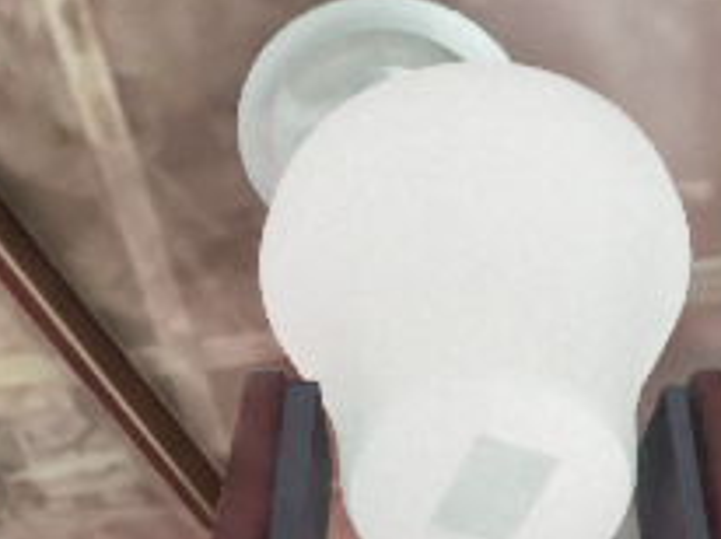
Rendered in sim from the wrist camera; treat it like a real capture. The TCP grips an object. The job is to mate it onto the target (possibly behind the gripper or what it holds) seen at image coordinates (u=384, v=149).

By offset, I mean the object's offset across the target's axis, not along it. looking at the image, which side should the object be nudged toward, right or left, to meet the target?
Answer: left
